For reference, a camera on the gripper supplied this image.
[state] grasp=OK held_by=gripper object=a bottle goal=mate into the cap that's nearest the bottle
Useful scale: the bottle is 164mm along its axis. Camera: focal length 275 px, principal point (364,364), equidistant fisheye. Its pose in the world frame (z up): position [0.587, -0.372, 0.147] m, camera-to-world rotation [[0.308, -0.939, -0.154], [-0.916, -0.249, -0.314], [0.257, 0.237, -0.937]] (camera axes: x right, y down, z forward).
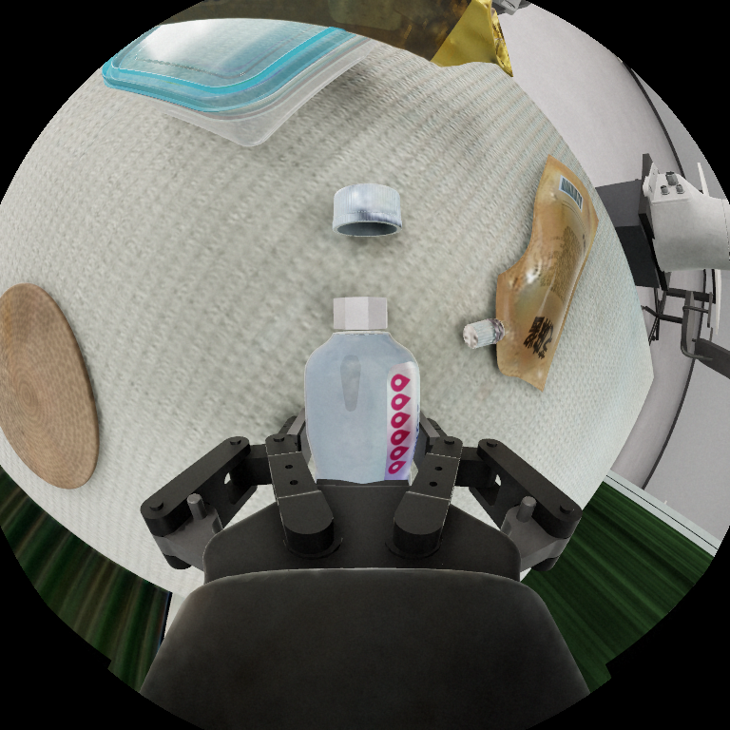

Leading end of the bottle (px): (360,298)
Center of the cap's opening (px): (367,229)
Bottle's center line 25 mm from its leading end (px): (361,351)
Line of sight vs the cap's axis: 77°
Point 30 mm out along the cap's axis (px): (367,295)
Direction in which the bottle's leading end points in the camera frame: [0.00, -0.98, -0.20]
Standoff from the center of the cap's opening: 0.031 m
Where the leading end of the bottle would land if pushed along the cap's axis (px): (360,231)

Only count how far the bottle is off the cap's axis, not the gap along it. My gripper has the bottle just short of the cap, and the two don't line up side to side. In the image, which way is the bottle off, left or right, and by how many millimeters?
Left, 3 mm

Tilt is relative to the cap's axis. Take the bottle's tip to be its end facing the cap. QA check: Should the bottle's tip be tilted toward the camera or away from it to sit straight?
The tip should be tilted 3° toward the camera.

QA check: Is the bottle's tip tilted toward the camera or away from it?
The tip is tilted 3° away from the camera.

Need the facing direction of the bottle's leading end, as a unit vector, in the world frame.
[0.95, 0.31, -0.04]

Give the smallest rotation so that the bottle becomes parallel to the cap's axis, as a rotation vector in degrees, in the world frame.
[1, -3, 1]

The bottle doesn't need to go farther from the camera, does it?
No, it doesn't.

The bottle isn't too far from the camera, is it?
Yes, it is.

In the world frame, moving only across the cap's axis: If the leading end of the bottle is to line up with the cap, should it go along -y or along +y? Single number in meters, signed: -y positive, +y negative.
0.002

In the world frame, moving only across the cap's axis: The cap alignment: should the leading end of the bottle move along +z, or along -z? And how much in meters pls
+z, 0.005 m

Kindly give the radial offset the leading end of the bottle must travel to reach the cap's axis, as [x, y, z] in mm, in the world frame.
[0.5, -1.8, 4.6]
